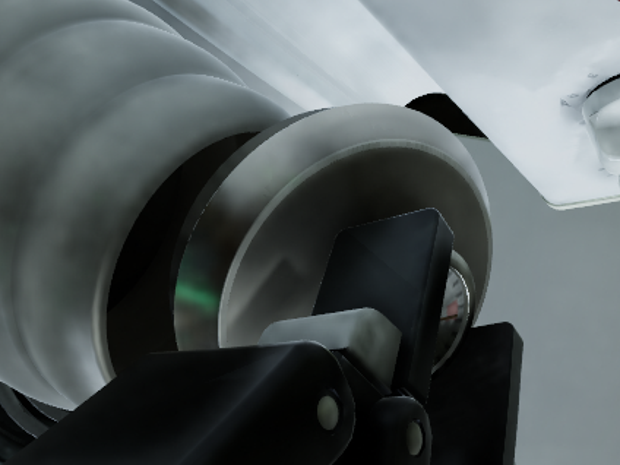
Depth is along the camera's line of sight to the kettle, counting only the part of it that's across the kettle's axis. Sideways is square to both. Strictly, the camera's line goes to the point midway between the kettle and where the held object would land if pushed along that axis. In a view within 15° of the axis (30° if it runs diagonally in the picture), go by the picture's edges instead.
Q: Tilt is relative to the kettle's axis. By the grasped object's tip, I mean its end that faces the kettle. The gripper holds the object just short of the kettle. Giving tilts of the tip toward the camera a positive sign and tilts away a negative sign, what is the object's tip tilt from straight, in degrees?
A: -20°
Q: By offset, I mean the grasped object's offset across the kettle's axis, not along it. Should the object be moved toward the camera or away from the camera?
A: toward the camera
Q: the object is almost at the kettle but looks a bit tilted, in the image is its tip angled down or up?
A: its tip is angled up.
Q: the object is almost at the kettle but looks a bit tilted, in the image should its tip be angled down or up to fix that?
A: its tip should be angled down.
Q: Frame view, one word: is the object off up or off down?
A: up
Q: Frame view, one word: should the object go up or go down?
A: down
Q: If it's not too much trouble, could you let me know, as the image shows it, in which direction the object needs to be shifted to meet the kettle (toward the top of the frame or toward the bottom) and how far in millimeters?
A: Toward the bottom of the frame, 11.9 mm
